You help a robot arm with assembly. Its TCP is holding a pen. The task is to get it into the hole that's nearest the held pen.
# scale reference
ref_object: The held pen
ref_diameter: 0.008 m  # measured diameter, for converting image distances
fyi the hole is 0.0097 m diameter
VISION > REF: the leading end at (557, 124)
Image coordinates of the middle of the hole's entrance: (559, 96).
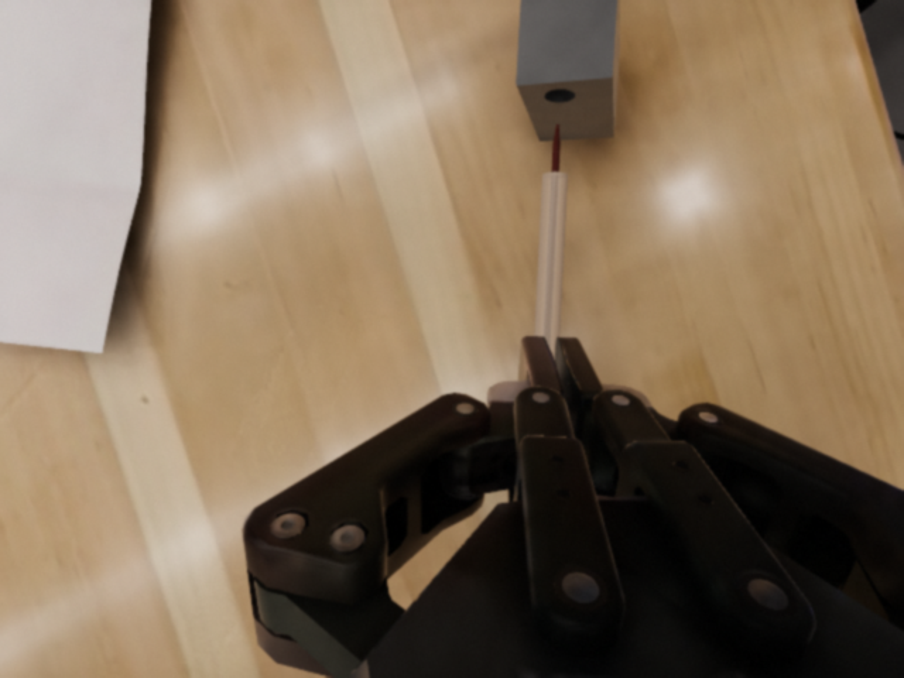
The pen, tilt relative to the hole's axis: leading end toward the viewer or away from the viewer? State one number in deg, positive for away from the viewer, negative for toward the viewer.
0

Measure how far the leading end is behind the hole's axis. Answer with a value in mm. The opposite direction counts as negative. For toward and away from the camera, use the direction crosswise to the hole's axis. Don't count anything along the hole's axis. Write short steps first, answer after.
Leading end at (557, 124), hole at (559, 96)
Gap along the axis ≈ 9.7 mm
Pushed straight in, it lands at (559, 93)
Its miss has a component of 2.2 px toward the viewer
Scale that way ≈ 1.4 px/mm
Offset = 2.2 / 1.4 = 1.6 mm
Answer: -1.6
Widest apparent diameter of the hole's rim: 31 px
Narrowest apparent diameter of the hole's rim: 13 px
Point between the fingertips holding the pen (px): (545, 362)
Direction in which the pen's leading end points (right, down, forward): [0.05, -1.00, -0.02]
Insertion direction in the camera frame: [0.06, -1.00, -0.02]
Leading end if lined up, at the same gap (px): (557, 126)
